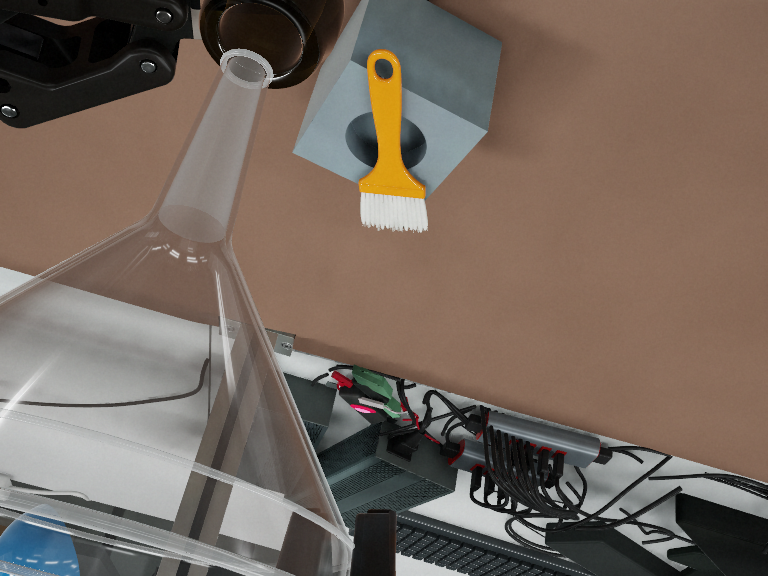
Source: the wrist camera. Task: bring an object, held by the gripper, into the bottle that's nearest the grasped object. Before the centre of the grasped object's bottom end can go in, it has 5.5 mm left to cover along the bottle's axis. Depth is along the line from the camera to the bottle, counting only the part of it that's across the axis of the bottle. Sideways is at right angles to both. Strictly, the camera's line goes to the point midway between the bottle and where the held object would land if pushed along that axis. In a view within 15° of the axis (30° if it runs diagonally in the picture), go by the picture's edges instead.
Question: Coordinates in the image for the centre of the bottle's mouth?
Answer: [259, 42]
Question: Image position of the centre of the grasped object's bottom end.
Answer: [247, 66]
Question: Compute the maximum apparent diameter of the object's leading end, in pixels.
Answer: 56
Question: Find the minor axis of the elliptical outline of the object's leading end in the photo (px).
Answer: 34
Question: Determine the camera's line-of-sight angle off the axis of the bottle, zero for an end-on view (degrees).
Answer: 43
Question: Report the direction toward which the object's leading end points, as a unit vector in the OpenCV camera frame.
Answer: [0.20, -0.87, 0.46]
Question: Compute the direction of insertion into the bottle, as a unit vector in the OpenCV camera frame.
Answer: [0.18, -0.80, 0.57]
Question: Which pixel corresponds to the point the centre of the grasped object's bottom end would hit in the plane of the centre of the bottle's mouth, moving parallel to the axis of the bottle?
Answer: [254, 50]
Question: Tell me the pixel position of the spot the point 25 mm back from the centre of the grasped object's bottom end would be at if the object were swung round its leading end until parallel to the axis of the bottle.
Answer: [215, 145]
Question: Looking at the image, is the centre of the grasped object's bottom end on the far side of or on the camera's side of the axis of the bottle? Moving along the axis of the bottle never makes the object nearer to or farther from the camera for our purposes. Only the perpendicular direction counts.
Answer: far side
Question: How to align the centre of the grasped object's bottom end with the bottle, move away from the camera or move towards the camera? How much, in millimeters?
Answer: 3.1 mm towards
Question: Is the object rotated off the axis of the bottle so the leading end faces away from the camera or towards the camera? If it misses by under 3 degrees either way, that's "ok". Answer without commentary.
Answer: towards
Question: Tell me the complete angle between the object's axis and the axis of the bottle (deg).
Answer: 7
